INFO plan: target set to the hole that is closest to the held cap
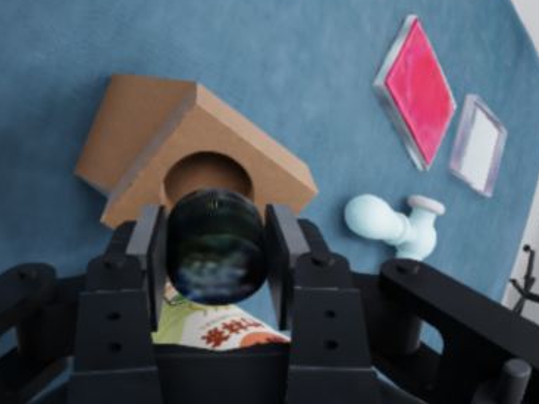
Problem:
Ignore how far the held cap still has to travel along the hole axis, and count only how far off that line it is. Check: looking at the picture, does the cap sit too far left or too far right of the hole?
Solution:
Too far right

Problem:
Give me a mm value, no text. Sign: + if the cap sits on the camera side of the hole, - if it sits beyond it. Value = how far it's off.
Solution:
3.6

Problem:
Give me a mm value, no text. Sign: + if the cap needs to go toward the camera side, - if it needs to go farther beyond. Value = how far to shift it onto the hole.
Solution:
-3.6

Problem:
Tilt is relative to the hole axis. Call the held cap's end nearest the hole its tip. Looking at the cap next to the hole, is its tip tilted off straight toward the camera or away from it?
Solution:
Its tip is tilted off toward the camera.

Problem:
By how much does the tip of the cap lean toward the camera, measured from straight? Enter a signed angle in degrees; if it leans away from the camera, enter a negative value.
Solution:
12°
